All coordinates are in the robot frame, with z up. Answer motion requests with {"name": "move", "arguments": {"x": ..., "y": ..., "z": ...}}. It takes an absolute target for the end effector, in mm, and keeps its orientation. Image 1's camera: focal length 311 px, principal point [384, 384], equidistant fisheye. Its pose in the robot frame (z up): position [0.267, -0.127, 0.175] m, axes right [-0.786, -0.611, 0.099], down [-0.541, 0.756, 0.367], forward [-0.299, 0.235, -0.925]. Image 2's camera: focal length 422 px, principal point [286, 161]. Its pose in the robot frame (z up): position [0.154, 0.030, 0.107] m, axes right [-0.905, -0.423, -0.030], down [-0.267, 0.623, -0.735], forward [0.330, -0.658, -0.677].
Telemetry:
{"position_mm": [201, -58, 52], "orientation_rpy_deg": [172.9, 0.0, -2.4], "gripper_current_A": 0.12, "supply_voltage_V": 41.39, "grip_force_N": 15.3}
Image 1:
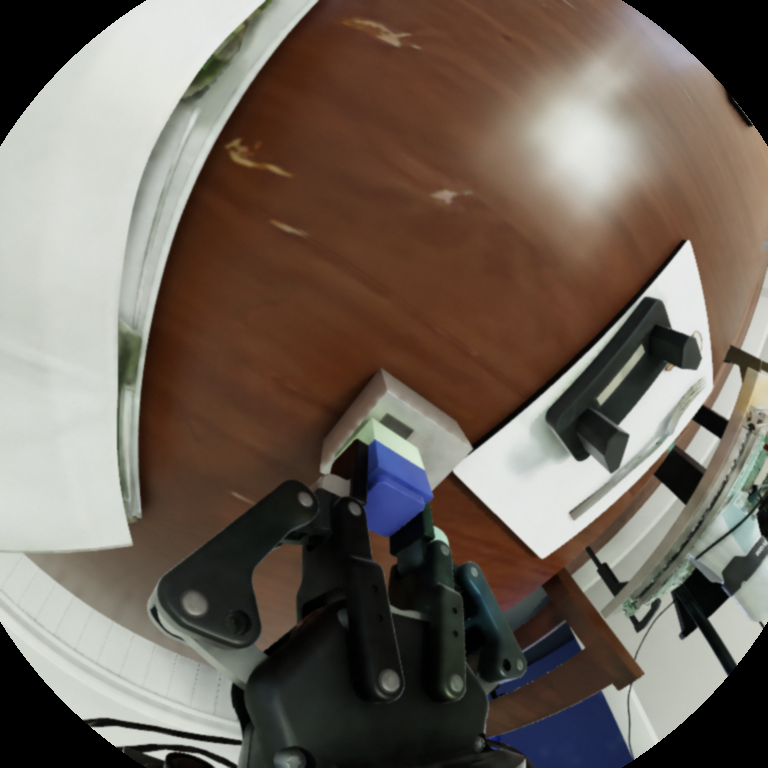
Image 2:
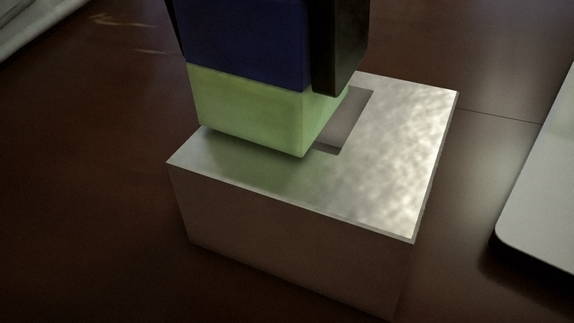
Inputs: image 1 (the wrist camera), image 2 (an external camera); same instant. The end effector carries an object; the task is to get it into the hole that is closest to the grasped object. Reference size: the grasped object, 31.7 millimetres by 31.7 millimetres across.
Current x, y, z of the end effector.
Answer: [201, -58, 52]

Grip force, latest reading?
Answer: 15.3 N

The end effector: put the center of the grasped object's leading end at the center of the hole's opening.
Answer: {"name": "move", "arguments": {"x": 195, "y": -64, "z": 50}}
